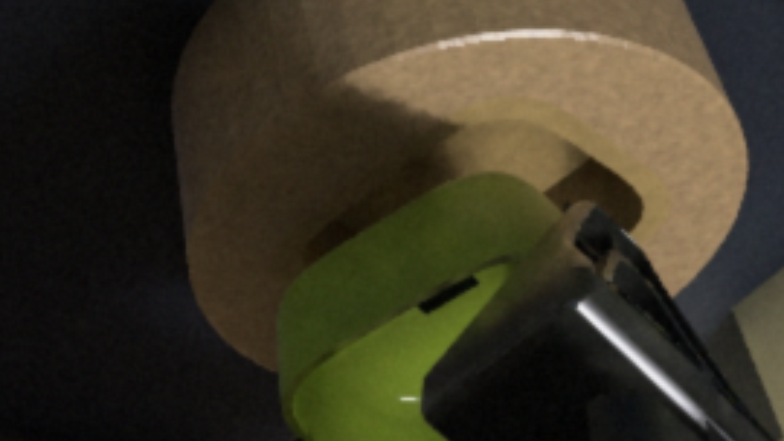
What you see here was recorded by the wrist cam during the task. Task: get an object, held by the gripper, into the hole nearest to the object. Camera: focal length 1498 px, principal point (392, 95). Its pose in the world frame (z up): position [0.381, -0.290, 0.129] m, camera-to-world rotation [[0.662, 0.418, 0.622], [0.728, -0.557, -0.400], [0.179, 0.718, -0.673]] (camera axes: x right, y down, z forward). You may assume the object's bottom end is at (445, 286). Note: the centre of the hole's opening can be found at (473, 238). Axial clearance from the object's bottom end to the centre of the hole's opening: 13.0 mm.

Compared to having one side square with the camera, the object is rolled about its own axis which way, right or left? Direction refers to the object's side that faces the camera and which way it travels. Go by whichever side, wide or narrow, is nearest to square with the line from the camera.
Left
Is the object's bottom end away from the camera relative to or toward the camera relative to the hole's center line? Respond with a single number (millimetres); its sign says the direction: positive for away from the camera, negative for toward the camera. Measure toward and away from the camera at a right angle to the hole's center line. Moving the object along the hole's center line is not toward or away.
-8
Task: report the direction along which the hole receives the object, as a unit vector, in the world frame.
[0.00, 0.00, -1.00]
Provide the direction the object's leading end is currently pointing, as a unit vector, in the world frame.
[0.14, -0.10, -0.99]
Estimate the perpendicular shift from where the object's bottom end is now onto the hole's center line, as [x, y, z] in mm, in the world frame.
[10.0, 0.9, 0.0]
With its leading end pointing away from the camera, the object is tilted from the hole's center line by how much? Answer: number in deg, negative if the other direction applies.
9.6
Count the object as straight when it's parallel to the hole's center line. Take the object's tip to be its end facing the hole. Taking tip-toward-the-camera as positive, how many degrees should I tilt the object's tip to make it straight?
9.6 degrees
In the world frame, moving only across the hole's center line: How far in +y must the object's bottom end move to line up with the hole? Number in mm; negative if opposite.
1
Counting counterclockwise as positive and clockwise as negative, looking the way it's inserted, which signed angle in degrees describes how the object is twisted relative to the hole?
-10.4°
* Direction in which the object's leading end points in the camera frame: [-0.16, -0.60, 0.79]
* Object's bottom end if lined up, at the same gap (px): (492, 305)
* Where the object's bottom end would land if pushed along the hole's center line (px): (428, 218)
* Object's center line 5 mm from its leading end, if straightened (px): (452, 313)
